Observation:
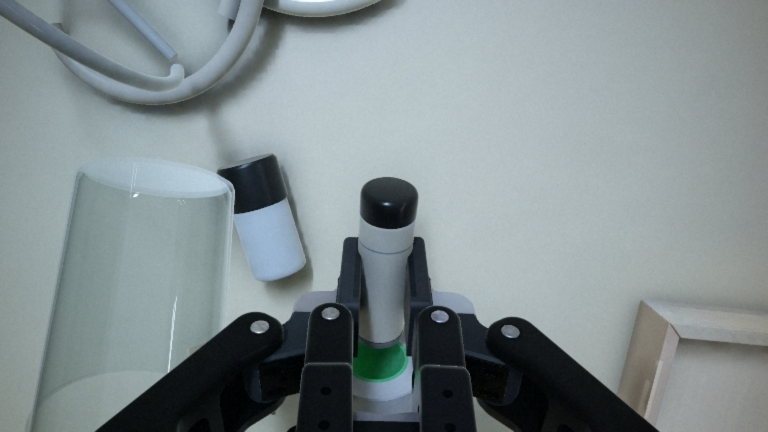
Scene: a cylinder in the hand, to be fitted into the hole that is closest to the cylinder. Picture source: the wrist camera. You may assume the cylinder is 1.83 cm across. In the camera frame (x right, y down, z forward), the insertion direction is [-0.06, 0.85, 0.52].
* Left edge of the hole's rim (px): (346, 354)
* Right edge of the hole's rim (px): (404, 358)
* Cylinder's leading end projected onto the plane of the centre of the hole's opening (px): (377, 348)
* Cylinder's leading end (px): (378, 331)
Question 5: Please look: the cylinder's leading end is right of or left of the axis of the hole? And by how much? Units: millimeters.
0 mm
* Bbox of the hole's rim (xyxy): [346, 336, 404, 379]
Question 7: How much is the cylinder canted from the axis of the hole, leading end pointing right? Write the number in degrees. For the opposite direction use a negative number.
0
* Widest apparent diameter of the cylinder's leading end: 50 px
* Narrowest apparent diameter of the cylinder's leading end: 35 px
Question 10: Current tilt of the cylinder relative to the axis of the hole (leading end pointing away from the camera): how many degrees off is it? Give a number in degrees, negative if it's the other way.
1
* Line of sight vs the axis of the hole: 44°
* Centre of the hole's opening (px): (375, 356)
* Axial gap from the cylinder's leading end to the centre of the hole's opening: 9 mm
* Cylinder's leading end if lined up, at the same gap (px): (376, 339)
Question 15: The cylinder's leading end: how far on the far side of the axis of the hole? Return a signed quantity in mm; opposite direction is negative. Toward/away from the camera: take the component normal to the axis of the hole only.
4
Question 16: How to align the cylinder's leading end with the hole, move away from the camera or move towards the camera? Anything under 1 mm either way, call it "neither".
Towards
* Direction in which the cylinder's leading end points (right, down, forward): [-0.07, 0.84, 0.53]
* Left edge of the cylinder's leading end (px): (353, 329)
